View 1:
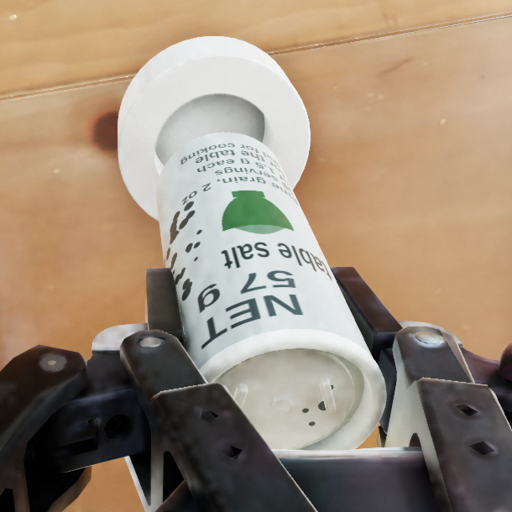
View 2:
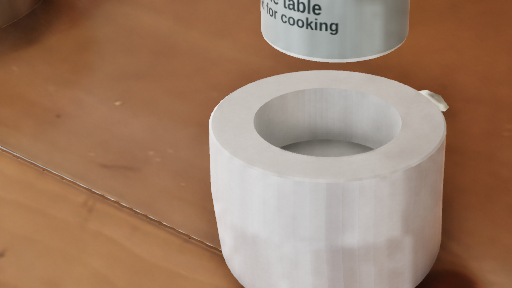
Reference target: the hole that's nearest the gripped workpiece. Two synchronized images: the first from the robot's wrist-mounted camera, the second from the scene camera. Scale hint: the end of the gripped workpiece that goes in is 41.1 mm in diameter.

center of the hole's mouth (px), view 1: (214,152)
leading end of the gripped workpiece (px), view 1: (219,191)
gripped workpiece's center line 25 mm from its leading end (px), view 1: (231,232)
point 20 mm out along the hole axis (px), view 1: (222,178)
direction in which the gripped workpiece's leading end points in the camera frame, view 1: [-0.05, -0.60, 0.80]
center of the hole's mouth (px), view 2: (327,120)
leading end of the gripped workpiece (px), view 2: (334,32)
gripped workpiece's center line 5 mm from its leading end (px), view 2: (335,16)
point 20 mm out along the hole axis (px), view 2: (328,58)
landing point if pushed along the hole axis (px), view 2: (333,122)
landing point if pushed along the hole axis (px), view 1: (208,153)
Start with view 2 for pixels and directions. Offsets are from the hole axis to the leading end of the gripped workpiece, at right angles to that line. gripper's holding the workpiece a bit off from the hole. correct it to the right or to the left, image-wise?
to the left
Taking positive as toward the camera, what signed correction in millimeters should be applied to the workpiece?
-1.0 mm
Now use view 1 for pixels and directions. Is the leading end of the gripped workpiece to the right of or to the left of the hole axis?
left
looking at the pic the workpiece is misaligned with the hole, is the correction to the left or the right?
to the right
